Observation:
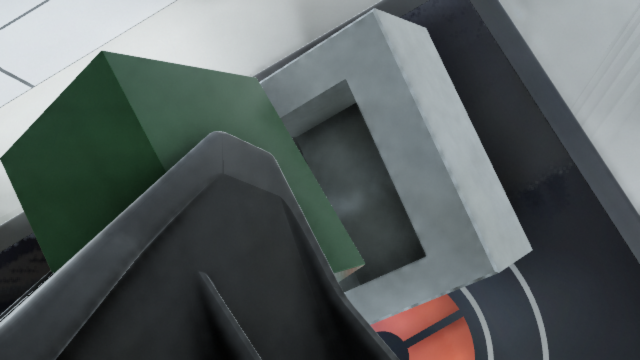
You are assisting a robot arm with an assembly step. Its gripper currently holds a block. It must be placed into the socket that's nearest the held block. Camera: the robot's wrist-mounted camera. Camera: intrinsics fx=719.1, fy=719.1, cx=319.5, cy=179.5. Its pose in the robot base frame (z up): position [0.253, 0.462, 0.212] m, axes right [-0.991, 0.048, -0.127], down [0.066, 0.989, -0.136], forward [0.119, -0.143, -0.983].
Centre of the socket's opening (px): [331, 193]
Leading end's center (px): [257, 207]
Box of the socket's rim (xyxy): [247, 78, 426, 303]
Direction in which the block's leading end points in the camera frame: [0.49, -0.02, 0.87]
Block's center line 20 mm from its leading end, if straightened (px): [187, 218]
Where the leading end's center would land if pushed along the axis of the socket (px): [329, 195]
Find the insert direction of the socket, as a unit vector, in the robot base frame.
[-0.36, -0.16, -0.92]
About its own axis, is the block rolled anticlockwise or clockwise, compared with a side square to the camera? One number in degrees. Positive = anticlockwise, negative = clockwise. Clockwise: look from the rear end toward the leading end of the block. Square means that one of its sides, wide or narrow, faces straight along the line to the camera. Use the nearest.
27.8
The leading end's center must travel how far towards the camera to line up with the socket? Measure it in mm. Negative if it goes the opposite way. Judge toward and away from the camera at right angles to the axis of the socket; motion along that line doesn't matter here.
0
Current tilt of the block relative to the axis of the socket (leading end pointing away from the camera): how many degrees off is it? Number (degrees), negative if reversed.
-1.2
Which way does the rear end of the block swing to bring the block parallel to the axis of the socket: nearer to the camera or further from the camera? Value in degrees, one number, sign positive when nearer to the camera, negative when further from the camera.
1.2
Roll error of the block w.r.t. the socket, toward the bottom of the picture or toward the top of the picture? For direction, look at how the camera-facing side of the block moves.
Up
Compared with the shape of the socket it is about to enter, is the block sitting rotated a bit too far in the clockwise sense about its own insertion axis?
No
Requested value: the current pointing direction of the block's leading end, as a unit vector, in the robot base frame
[-0.39, -0.12, -0.91]
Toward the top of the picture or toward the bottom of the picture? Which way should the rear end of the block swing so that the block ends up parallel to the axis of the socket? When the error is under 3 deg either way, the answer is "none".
none
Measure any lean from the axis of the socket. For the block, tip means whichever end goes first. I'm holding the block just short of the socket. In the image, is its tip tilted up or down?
Down
